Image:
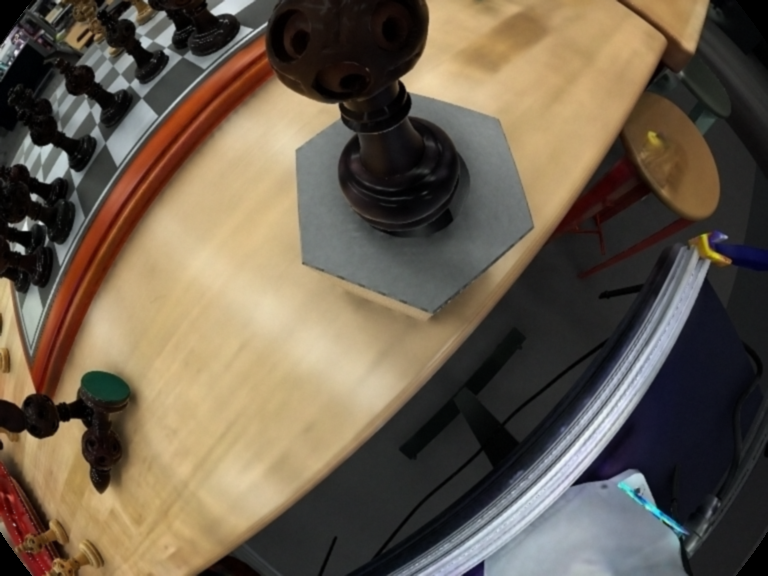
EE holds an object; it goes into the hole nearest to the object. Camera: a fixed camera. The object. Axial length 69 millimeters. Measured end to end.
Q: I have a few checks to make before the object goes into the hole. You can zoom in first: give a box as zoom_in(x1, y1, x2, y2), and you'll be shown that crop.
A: zoom_in(170, 0, 590, 420)
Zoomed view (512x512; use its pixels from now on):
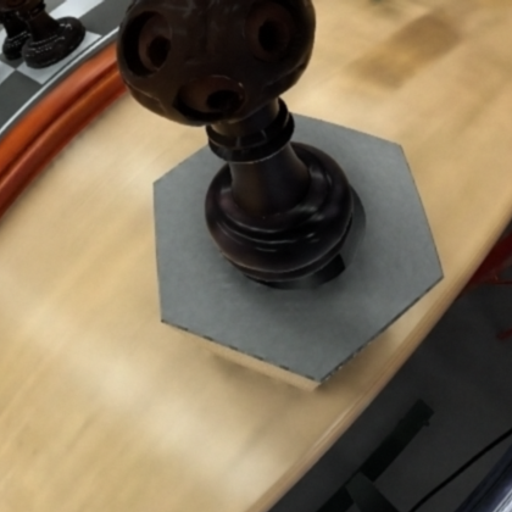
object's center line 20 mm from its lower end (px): x=261, y=156
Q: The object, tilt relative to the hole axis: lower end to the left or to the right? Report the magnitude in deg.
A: right, 7.0 degrees
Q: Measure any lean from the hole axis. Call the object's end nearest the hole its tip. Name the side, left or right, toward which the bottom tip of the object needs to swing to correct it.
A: left
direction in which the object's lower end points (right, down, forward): [0.22, 0.19, 0.96]
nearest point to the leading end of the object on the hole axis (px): x=290, y=211
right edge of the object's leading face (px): x=353, y=212
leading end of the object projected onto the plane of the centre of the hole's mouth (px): x=283, y=226
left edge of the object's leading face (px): x=215, y=228
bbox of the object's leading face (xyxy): [216, 165, 353, 283]
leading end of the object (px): x=282, y=219
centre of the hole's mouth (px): x=291, y=219
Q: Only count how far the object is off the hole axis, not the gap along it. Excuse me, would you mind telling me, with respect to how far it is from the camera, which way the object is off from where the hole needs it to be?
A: Too near the camera
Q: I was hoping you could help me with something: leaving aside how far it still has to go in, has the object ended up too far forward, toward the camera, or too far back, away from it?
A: forward
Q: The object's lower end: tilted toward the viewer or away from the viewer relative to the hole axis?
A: toward
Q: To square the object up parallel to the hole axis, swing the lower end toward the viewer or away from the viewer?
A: away
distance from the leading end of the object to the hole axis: 2.4 mm
